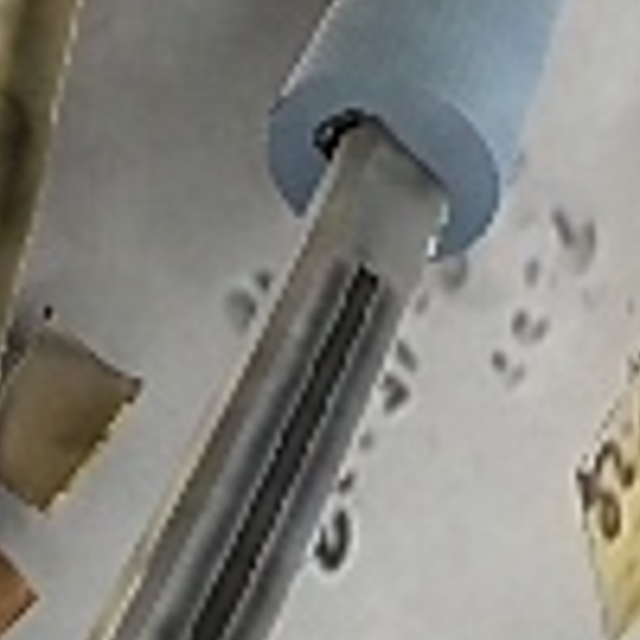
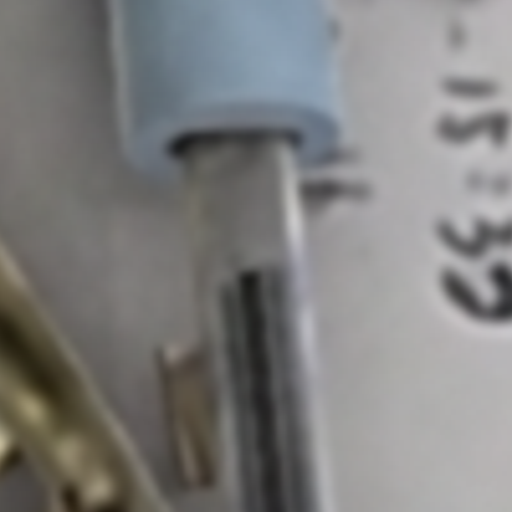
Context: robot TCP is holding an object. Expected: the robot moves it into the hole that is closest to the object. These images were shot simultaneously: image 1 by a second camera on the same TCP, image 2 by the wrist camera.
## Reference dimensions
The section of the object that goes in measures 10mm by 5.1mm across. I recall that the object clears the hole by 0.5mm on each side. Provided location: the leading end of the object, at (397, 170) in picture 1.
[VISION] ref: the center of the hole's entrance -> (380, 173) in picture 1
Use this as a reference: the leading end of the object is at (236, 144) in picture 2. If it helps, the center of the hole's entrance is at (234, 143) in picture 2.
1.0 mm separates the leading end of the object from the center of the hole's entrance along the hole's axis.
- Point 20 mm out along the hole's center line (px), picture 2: (255, 348)
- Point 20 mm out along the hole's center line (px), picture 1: (301, 349)
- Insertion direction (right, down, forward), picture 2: [-0.09, -0.99, 0.09]
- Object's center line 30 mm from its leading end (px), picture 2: (270, 460)
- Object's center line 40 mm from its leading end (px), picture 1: (208, 587)
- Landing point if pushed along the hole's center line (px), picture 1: (400, 163)
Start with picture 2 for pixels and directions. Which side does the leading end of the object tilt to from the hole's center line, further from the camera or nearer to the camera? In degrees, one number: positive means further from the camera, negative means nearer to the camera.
-1
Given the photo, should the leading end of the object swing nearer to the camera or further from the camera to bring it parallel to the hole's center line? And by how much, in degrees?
Further, 1 deg
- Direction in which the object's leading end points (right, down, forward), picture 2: [-0.09, -0.99, 0.08]
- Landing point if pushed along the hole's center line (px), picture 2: (235, 134)
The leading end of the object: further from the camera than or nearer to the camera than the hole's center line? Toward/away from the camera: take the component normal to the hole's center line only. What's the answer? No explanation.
Nearer
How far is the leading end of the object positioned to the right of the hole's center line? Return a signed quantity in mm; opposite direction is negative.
0.2
